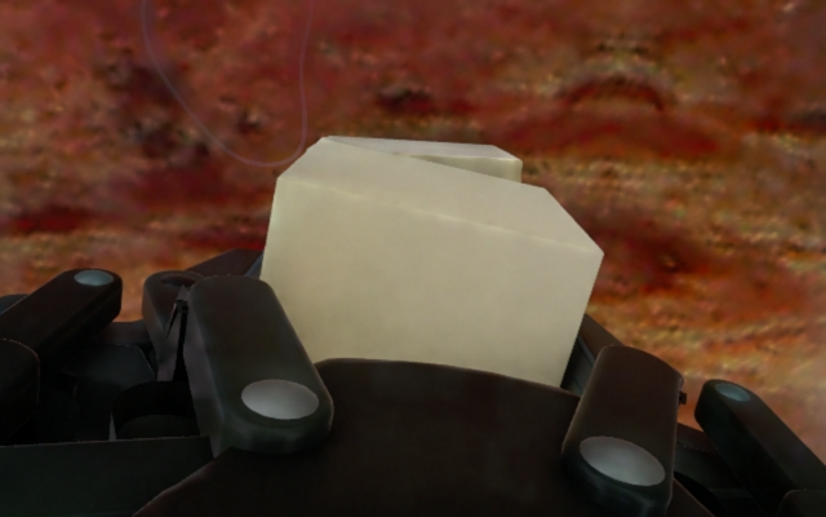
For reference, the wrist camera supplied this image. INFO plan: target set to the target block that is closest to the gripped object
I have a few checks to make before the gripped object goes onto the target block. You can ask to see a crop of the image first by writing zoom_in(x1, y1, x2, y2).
zoom_in(210, 90, 600, 480)
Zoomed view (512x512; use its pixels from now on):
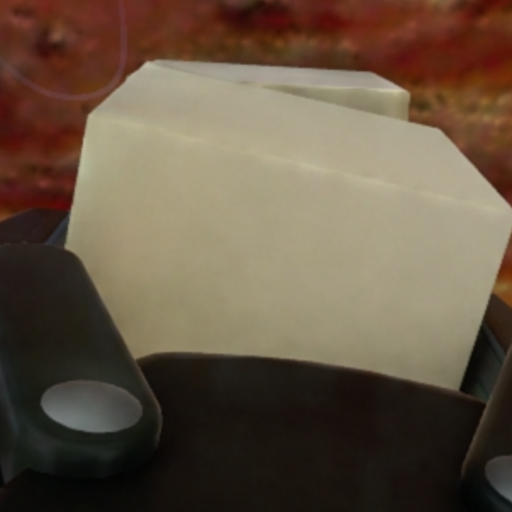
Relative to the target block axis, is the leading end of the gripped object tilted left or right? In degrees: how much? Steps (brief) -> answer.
Leading end at (261, 234)
50 mm back along its center line: (259, 334)
If it were straight, that would be at (264, 313)
The difference has a component of 4.7 px left
At about 6.47 px/mm, that's 4.7 / 6.47 = 0.7 mm
Its back end leans asin(0.7 / 50) = 1° that way, so its leading end points right
Answer: right, 1°
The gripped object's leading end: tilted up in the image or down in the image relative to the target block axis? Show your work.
Leading end at (261, 234)
50 mm back along its center line: (259, 334)
If it were straight, that would be at (264, 313)
The difference has a component of 21.8 px down in the image
At about 6.16 px/mm, that's 21.8 / 6.16 = 3.5 mm
Its back end leans asin(3.5 / 50) = 4° that way, so its leading end points up in the image
Answer: up
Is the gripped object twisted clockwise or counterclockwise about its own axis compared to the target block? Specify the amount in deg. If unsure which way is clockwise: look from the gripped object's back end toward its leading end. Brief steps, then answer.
Across its leading end, its midline runs from (118, 202) to (401, 265)
Matched to the target block, that would run from (116, 225) to (406, 243)
So it's rolled about 10° clockwise
Answer: clockwise, 10°
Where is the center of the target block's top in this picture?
(260, 224)
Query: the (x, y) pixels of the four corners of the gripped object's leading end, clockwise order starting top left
(146, 59), (441, 128), (364, 390), (93, 332)
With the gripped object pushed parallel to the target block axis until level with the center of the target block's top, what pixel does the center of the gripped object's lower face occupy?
(261, 225)
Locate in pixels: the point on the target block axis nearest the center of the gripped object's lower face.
(260, 233)
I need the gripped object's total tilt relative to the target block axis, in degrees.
4°
